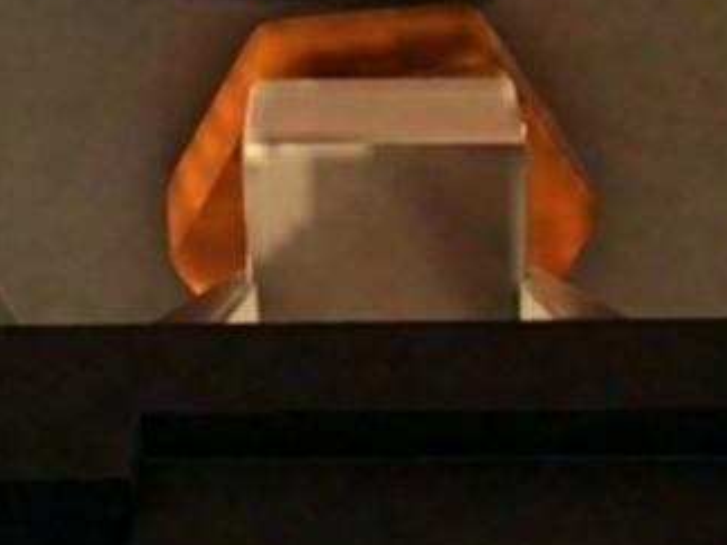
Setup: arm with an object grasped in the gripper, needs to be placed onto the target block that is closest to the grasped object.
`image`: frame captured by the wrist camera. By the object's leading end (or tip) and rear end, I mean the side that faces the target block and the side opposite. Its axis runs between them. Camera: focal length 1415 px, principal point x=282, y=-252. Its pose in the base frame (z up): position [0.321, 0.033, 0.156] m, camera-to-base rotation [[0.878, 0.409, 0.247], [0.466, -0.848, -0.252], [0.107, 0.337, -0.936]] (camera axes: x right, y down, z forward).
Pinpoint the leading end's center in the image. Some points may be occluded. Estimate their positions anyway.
x=387, y=305
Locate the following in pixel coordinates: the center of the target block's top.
x=389, y=239
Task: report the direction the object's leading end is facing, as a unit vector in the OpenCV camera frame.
[0.05, -0.23, 0.97]
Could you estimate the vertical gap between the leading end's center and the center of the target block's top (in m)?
0.0112
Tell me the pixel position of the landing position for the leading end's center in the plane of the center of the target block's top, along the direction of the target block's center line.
x=371, y=241
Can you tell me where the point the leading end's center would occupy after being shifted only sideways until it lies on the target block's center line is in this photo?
x=407, y=303
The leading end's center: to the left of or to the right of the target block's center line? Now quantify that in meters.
0.0023 m left
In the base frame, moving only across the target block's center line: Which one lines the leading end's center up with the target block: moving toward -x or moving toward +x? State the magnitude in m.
0.0020 m +x
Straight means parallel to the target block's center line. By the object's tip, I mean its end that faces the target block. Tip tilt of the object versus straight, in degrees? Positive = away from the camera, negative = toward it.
+8°
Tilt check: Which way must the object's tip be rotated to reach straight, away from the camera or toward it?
The tip must be rotated 8° toward the camera.
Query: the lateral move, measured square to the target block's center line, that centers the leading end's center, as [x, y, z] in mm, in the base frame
[2.0, 1.1, 0.0]
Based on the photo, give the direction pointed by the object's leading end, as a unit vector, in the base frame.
[0.19, -0.02, -0.98]
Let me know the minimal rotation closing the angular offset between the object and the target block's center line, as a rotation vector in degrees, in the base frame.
[1, 11, 0]
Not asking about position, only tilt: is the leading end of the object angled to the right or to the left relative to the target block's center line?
Right
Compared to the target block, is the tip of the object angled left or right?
Right.
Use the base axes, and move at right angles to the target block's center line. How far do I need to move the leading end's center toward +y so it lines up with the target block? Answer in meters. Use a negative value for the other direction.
0.0011
